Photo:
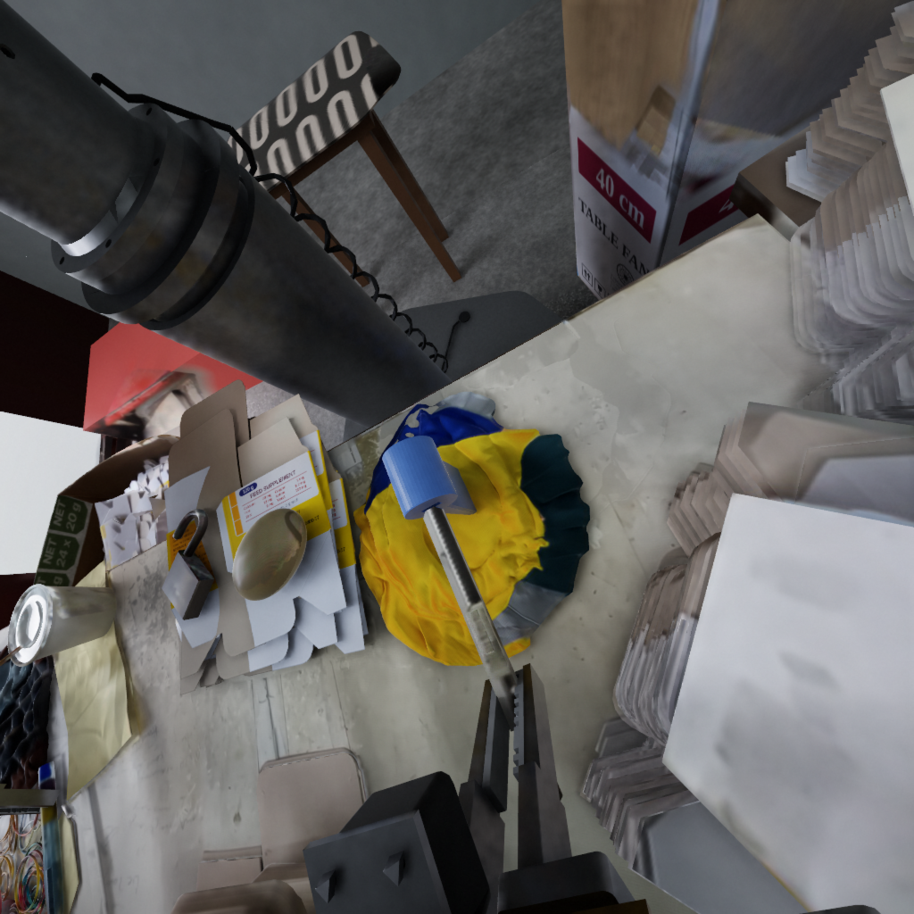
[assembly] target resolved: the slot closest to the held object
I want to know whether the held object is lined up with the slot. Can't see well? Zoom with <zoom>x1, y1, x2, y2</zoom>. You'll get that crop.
<zoom>390, 470, 490, 570</zoom>
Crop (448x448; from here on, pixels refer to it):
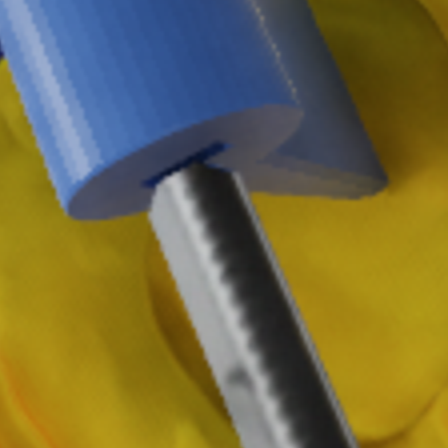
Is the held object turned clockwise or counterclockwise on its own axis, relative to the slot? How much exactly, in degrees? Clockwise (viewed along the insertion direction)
counterclockwise, 1°
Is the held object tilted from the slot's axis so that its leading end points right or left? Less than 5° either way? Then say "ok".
ok
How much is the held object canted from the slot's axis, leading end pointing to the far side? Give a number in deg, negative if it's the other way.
-1
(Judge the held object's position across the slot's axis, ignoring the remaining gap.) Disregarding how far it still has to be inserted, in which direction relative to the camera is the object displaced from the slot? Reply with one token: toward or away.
toward
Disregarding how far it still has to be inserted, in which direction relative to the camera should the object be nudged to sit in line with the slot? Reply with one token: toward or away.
away
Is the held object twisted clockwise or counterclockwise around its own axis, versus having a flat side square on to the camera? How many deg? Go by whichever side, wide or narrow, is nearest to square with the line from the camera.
counterclockwise, 23°
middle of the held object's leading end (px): (185, 173)
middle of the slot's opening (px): (186, 164)
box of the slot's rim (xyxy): [137, 141, 234, 187]
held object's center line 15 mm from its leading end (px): (238, 298)
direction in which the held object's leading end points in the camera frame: [-0.41, -0.85, 0.33]
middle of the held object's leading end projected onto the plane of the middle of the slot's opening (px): (176, 150)
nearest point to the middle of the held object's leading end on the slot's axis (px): (195, 186)
